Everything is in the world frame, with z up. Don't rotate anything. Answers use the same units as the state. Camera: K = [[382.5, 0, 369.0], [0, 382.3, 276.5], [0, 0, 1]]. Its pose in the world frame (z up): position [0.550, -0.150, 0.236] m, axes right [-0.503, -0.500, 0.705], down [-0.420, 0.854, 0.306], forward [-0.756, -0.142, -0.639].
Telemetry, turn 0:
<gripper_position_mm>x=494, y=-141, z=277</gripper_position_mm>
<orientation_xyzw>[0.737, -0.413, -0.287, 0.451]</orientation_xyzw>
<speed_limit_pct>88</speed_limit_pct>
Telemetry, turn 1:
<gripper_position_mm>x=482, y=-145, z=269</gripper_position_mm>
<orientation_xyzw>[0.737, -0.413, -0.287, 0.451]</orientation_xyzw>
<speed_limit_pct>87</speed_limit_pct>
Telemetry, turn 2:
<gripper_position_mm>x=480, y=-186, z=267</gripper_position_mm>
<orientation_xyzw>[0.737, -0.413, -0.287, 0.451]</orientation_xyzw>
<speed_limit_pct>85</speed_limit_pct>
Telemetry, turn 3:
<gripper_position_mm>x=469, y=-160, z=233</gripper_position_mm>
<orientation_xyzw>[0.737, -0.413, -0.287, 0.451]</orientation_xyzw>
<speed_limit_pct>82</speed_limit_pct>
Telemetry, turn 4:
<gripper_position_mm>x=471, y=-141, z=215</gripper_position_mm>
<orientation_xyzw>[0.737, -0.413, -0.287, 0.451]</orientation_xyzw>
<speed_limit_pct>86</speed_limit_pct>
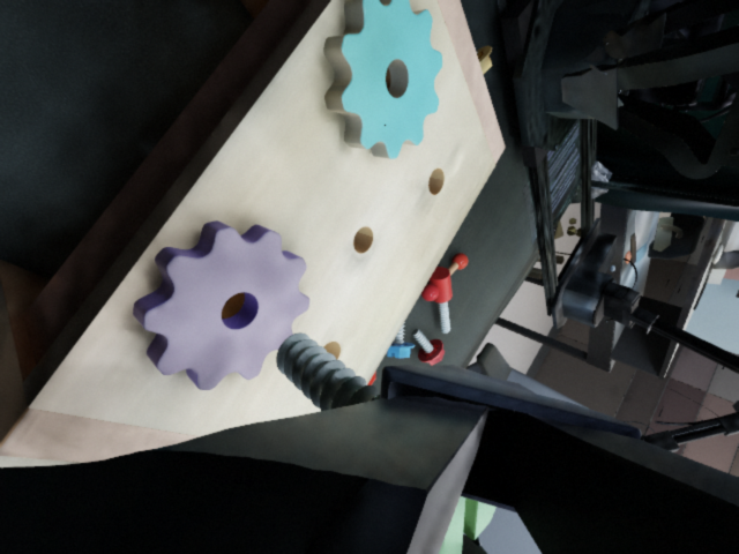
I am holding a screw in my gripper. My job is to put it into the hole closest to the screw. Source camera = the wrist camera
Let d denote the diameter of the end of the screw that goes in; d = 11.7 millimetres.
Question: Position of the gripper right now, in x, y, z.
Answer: x=471, y=-141, z=215
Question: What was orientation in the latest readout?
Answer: [0.737, -0.413, -0.287, 0.451]
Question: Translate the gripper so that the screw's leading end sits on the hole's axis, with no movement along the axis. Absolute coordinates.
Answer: x=474, y=-141, z=215
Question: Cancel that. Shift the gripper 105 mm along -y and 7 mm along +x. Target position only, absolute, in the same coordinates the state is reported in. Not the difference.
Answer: x=478, y=-246, z=215
